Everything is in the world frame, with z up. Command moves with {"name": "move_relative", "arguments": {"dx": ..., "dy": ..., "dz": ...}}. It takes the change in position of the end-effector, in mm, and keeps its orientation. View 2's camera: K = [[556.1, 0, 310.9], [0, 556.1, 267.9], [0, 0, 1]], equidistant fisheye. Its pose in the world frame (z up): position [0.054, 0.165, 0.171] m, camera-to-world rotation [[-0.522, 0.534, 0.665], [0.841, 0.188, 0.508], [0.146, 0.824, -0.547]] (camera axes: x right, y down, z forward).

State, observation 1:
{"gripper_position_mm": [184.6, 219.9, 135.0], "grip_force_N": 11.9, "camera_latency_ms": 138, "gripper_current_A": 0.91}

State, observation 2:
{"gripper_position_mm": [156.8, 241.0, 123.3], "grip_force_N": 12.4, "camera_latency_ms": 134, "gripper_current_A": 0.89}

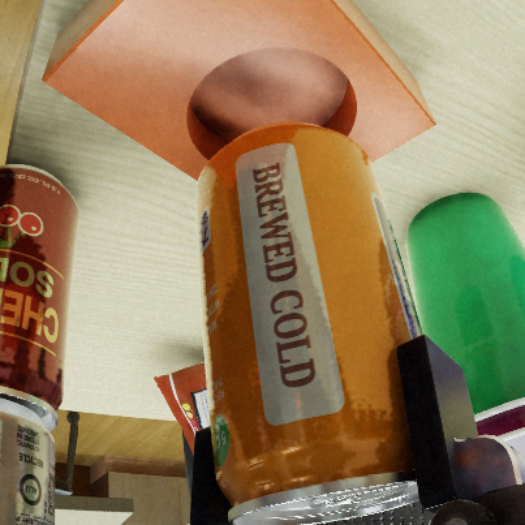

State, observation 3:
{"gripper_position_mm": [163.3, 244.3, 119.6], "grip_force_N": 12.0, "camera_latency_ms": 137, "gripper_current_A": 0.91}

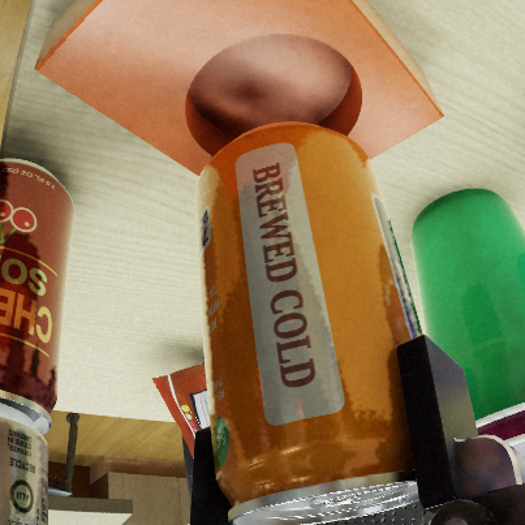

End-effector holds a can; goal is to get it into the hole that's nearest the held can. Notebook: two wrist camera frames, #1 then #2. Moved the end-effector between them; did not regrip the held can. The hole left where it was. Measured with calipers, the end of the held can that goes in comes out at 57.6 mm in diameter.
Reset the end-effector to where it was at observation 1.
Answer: {"name": "move_relative", "arguments": {"dx": 21.3, "dy": -24.4, "dz": 15.4}}

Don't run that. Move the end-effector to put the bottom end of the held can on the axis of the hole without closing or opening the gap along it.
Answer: {"name": "move_relative", "arguments": {"dx": -11.5, "dy": -7.3, "dz": 0.0}}
